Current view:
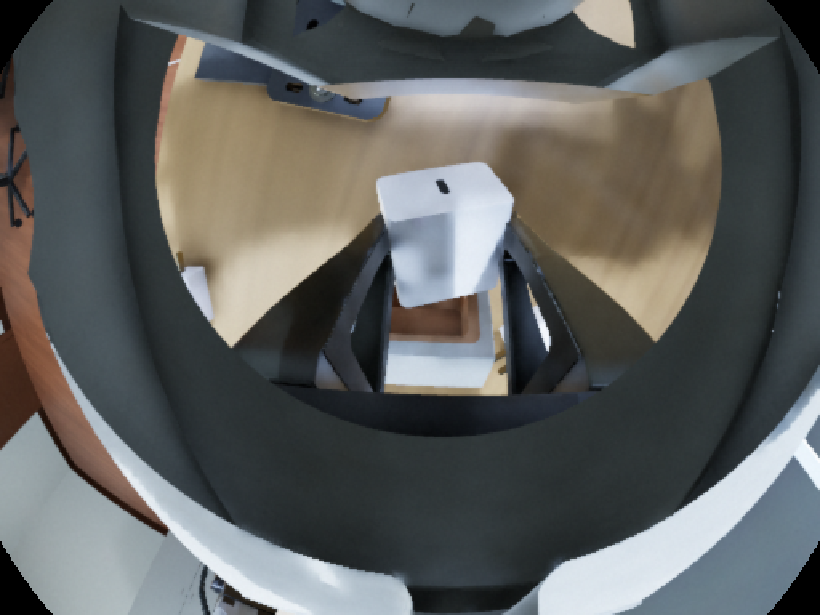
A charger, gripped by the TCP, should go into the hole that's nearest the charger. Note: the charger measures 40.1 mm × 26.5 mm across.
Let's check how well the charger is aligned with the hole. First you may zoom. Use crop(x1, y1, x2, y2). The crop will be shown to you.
crop(340, 140, 570, 370)
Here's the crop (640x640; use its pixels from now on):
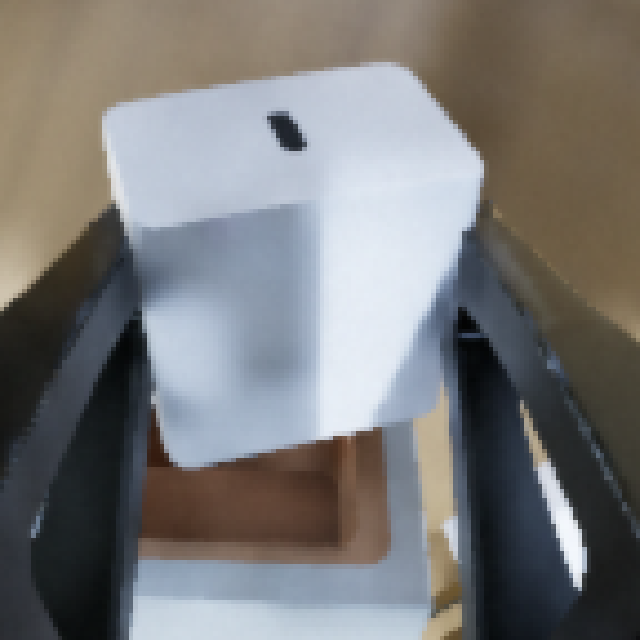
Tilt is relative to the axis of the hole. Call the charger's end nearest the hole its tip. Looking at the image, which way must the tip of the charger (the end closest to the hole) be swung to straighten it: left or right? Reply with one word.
left
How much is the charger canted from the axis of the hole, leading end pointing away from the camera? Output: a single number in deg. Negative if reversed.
0
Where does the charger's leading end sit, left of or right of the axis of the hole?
Right
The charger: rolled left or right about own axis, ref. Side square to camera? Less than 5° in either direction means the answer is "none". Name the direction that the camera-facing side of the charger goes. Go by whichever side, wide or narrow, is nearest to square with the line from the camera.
Right
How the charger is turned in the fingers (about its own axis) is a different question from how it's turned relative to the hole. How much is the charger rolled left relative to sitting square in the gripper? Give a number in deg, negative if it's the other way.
-17
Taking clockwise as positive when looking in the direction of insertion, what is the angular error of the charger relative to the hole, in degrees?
-16°
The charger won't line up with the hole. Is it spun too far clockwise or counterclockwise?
It's spun 16° too far counterclockwise.
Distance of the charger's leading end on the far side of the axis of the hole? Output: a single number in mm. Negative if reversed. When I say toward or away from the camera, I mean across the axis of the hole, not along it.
3.1
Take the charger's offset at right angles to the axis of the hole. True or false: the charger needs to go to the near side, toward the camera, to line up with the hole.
True
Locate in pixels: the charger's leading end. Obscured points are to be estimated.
(285, 441)
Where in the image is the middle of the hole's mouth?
(224, 465)
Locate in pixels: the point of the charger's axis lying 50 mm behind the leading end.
(286, 189)
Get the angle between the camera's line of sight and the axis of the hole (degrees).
35°
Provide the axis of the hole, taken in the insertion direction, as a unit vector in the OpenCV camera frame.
[0.02, 0.58, 0.82]
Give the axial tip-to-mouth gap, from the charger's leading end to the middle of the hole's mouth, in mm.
3.3 mm
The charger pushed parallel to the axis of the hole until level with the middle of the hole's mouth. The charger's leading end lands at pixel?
(284, 453)
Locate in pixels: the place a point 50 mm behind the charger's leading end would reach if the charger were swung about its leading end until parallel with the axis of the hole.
(308, 190)
